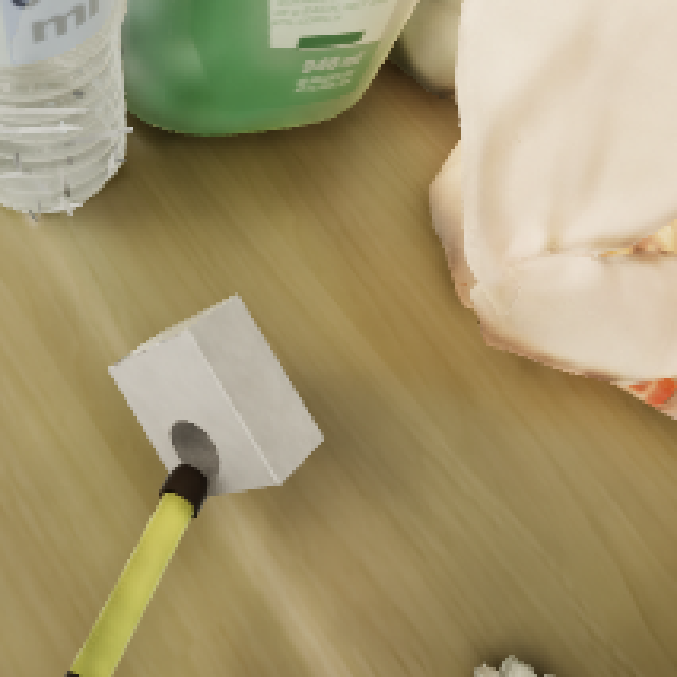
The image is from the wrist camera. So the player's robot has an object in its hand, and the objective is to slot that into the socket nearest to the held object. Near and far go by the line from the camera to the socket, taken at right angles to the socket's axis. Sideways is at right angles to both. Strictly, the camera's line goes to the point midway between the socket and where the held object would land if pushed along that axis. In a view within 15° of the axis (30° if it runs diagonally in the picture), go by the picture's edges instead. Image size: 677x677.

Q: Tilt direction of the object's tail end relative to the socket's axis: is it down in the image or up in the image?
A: down

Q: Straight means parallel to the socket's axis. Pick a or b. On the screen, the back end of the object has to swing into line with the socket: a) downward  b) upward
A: b
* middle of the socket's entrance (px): (194, 449)
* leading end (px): (193, 476)
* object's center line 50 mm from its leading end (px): (81, 656)
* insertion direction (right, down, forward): [0.64, -0.37, 0.68]
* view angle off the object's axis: 65°
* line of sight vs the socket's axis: 58°
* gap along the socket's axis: 3 mm
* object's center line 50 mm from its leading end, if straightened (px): (44, 610)
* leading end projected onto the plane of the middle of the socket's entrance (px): (201, 468)
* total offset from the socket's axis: 6 mm
